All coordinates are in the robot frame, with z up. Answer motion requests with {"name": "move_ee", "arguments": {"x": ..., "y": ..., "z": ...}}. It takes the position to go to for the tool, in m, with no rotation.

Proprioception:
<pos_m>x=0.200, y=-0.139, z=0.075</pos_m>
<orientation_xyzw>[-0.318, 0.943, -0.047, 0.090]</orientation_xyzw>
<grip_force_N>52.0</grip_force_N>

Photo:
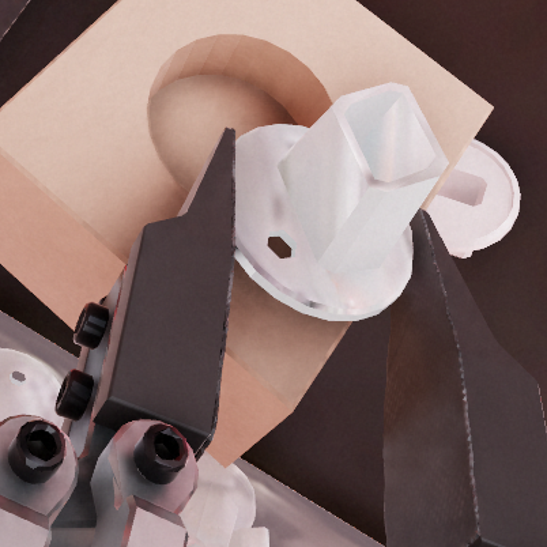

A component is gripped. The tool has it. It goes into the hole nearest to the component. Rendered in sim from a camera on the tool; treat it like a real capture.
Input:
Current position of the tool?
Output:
x=0.200, y=-0.139, z=0.075
